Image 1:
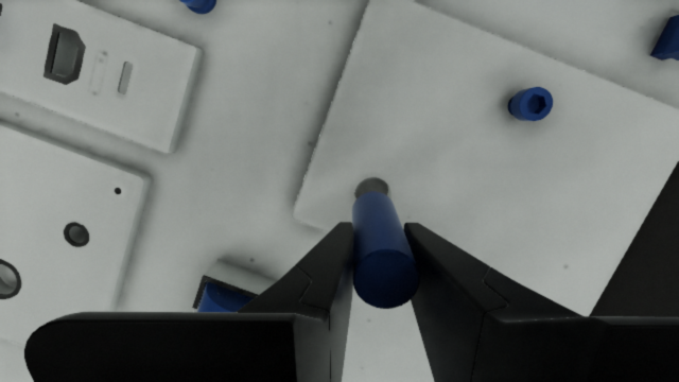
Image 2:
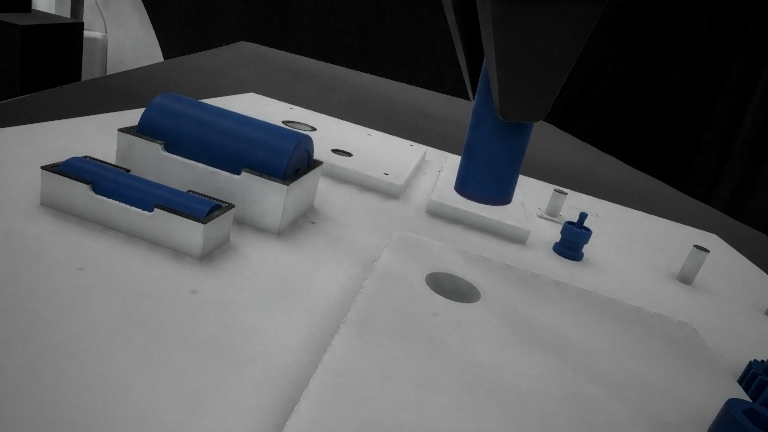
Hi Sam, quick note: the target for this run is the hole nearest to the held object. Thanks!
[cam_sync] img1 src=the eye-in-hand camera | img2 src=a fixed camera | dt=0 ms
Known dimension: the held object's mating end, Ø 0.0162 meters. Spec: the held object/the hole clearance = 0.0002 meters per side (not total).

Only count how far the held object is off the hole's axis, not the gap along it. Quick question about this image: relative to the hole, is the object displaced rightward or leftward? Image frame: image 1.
It's displaced leftward.
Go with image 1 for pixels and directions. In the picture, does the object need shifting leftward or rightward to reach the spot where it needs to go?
It needs shifting rightward.
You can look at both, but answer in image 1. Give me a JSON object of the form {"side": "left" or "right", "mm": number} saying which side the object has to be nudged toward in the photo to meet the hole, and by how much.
{"side": "right", "mm": 1.7}
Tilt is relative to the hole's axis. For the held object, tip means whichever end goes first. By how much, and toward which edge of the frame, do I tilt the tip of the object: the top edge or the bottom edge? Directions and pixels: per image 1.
5° toward the bottom edge
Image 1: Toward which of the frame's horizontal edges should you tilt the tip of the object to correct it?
Toward the bottom edge
